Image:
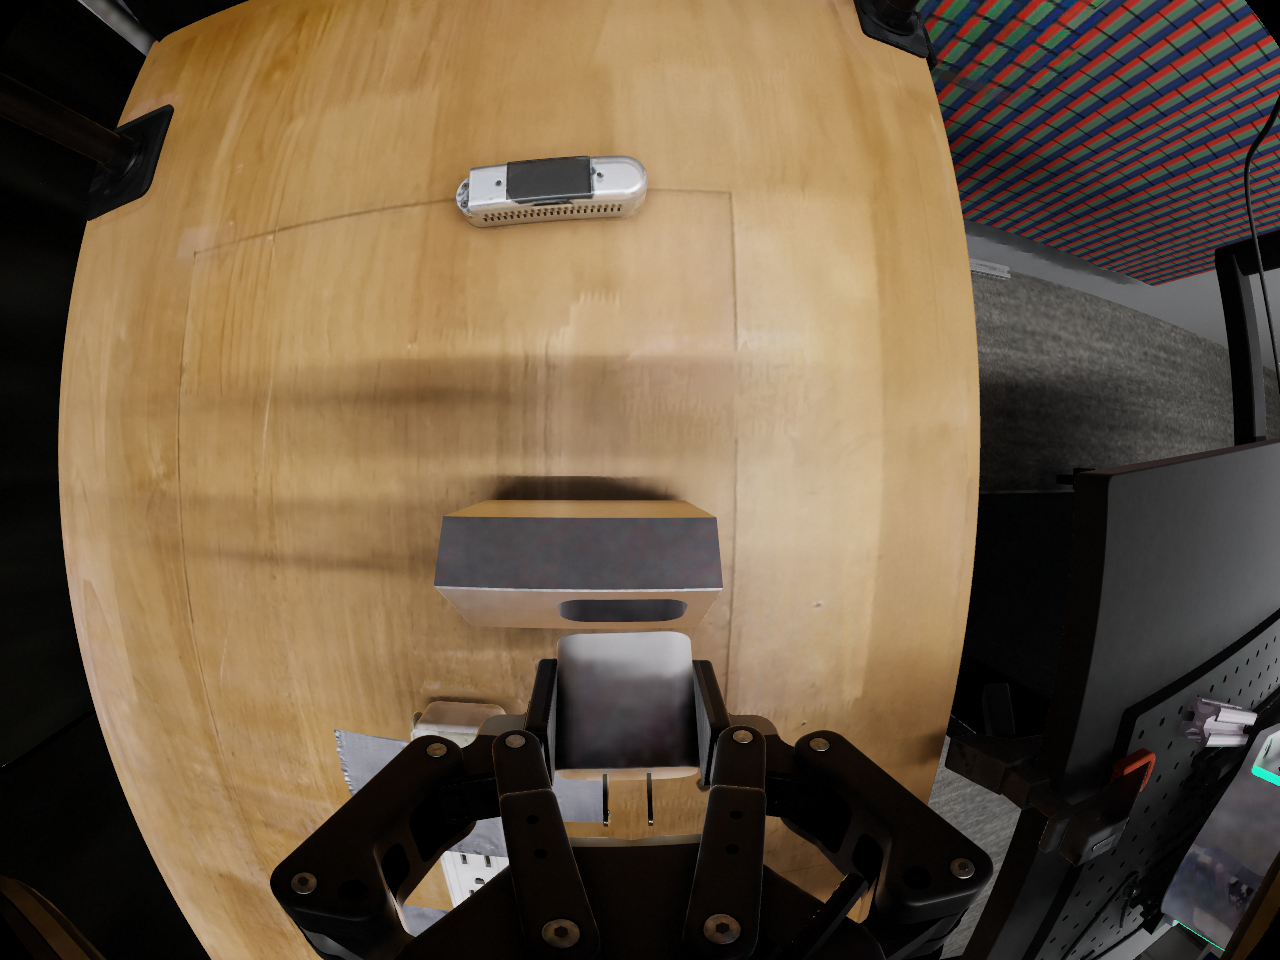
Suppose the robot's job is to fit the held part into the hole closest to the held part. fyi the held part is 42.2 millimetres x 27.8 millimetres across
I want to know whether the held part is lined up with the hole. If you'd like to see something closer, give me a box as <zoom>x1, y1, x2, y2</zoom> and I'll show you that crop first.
<zoom>400, 470, 800, 870</zoom>
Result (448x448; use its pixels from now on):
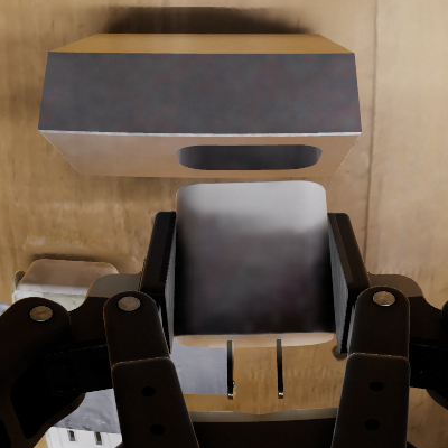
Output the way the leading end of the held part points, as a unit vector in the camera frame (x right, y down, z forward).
[-0.03, -0.77, 0.63]
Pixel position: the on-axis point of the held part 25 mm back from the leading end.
(252, 282)
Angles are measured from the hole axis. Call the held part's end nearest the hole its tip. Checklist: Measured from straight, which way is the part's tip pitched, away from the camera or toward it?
The tip is pitched 10° away from the camera.
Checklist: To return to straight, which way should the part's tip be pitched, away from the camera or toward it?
The tip should be pitched 10° toward the camera.
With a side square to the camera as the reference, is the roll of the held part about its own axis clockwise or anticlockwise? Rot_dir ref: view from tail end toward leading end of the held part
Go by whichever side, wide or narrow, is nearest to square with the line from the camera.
Anticlockwise
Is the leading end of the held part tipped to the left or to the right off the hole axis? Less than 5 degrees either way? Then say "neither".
neither
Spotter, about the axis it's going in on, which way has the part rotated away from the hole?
Counterclockwise
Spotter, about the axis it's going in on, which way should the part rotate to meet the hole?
Clockwise
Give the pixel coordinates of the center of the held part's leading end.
(251, 199)
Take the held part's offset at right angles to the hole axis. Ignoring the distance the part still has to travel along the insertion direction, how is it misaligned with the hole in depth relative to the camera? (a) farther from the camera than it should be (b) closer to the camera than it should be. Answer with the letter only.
b
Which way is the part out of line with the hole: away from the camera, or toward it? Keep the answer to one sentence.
It is out of line toward the camera.
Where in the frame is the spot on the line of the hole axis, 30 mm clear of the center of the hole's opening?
(250, 255)
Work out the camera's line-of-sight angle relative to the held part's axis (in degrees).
69
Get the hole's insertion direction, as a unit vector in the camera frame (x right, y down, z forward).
[-0.03, -0.87, 0.49]
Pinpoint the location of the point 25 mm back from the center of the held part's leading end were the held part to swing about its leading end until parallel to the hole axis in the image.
(252, 284)
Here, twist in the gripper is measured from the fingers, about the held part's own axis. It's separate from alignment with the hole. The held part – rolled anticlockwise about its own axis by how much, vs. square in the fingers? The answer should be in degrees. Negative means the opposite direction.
4
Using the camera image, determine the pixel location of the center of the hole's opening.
(249, 158)
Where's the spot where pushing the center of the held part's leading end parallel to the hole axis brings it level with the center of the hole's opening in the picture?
(250, 152)
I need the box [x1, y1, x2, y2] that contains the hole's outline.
[177, 144, 321, 170]
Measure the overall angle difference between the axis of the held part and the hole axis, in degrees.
10
